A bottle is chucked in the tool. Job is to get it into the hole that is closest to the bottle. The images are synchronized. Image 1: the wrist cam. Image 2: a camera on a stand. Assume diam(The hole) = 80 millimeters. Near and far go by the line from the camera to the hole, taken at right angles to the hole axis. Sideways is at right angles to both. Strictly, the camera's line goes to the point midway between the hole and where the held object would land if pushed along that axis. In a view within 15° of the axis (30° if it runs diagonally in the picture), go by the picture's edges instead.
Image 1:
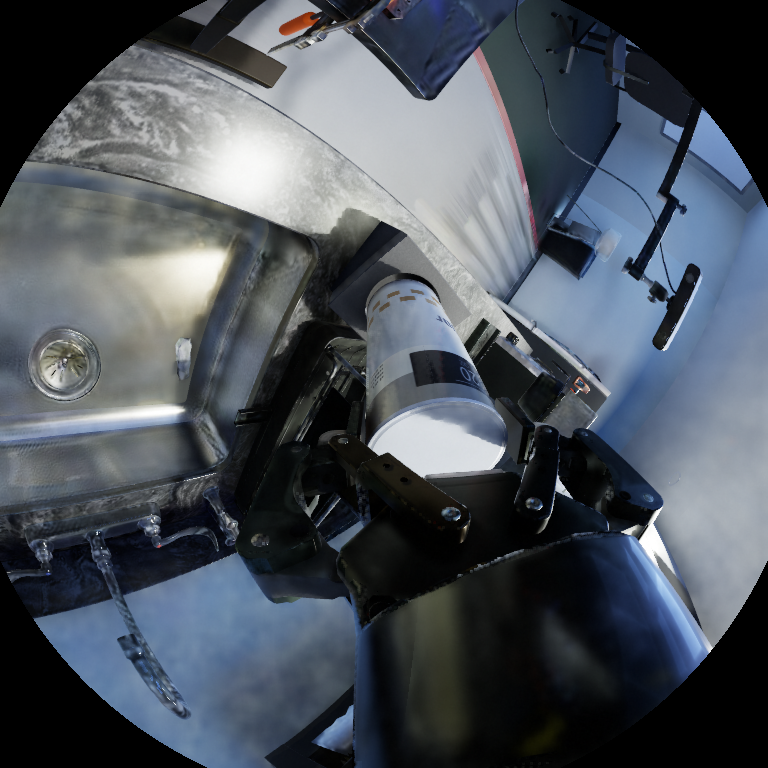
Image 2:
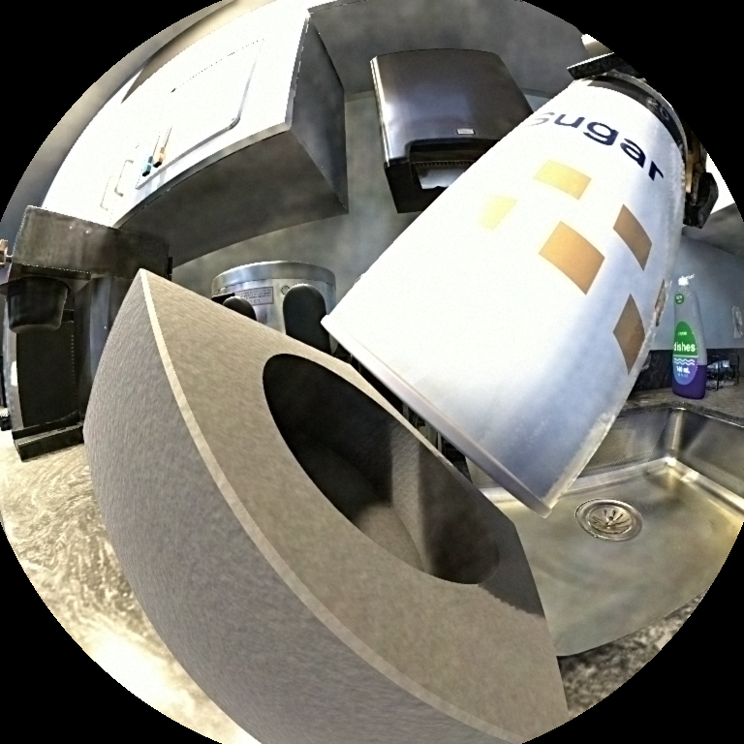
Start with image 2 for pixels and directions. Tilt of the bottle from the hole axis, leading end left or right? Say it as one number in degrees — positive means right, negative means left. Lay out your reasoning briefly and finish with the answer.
Leading end at (435, 417)
50 mm back along its center line: (539, 281)
If it were straight, that would be at (546, 281)
The difference has a component of 5.4 px left
At about 3.45 px/mm, that's 5.4 / 3.45 = 1.6 mm
Its tail end leans asin(1.6 / 50) = 2° that way, so its leading end points right
Final answer: 2
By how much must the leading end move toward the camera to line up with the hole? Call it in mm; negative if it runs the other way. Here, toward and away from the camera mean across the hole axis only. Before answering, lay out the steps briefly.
Image 2: leading end at (435, 417), hole at (395, 453)
Image 1: leading end at (404, 314), hole at (403, 310)
Let g be the gap along the axis, d the offset away from image 2's camera, and s the offset to the right in image 2
s ≈ 1.1 mm
In image 2 it looks 13.6 mm out along the axis: 0.96 g + 0.27 d = 13.6
In image 1 it looks -1.2 mm across the axis (right is positive): -0.88 d - 0.47 s = -1.2
Solving: g = 13.9 mm, d = 0.8 mm
Final answer: 0.8
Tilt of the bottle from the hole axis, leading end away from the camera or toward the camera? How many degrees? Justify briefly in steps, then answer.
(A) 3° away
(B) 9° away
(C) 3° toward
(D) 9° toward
Leading end at (435, 417)
50 mm back along its center line: (539, 281)
If it were straight, that would be at (546, 281)
The difference has a component of 4.0 px away from the camera
At about 1.68 px/mm, that's 4.0 / 1.68 = 2.4 mm
Its tail end leans asin(2.4 / 50) = 3° that way, so its leading end points toward the camera
Final answer: C
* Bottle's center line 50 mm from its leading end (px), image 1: (410, 337)
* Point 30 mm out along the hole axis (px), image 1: (407, 320)
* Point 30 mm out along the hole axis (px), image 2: (473, 368)
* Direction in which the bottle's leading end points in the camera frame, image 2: [-0.65, 0.76, 0.06]
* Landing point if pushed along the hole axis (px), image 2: (399, 455)
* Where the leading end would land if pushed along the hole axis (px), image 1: (402, 309)
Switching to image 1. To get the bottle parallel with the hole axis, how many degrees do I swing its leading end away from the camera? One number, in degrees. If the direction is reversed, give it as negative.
3
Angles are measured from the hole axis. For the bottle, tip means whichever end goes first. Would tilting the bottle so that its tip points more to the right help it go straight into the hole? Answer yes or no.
no
